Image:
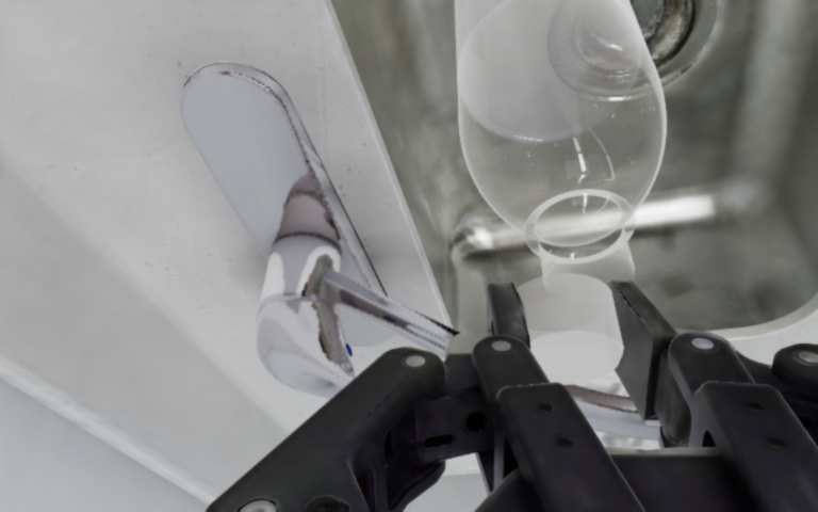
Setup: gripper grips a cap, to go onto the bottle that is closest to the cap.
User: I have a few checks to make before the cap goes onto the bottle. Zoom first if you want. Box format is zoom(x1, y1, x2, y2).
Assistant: zoom(400, 160, 670, 430)
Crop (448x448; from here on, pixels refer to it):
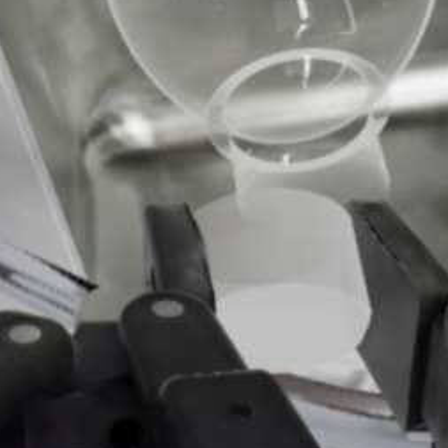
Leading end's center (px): [262, 239]
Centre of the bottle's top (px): [298, 119]
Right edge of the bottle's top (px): [392, 103]
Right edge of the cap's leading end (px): [353, 226]
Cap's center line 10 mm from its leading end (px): [270, 291]
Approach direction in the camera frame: [0.03, -0.78, 0.63]
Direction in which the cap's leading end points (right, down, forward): [0.03, -0.79, 0.61]
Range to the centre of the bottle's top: 19.4 cm
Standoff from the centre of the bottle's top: 27 mm
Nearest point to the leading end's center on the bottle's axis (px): [322, 241]
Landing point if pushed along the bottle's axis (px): [243, 118]
